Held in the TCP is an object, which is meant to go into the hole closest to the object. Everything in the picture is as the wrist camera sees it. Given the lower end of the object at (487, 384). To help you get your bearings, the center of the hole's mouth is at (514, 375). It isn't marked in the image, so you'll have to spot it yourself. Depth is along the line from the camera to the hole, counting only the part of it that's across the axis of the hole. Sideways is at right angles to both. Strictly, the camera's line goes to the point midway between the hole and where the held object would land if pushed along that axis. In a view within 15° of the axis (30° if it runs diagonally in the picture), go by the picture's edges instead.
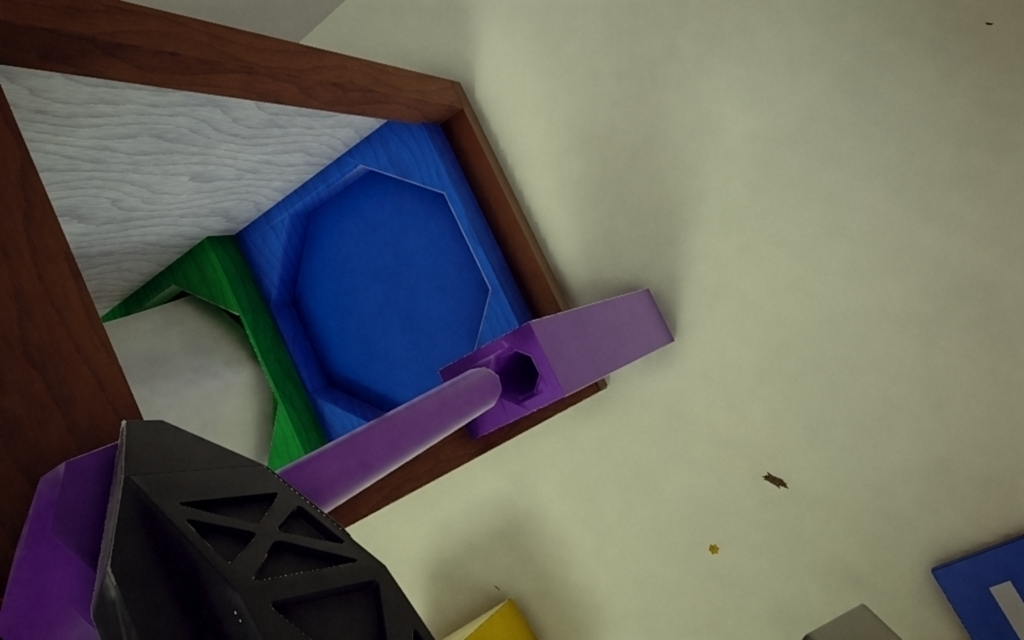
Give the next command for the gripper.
Swing the object's tail end 4° up in the image, pivoting on its leading end. Then guide it straight in.
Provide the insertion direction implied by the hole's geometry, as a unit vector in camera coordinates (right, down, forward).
[0.45, -0.12, 0.88]
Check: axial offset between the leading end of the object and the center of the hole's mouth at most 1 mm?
no
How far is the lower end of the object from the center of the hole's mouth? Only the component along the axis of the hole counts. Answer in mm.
14.3 mm
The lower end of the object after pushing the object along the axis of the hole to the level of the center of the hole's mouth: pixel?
(515, 373)
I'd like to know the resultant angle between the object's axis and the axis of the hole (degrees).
5°
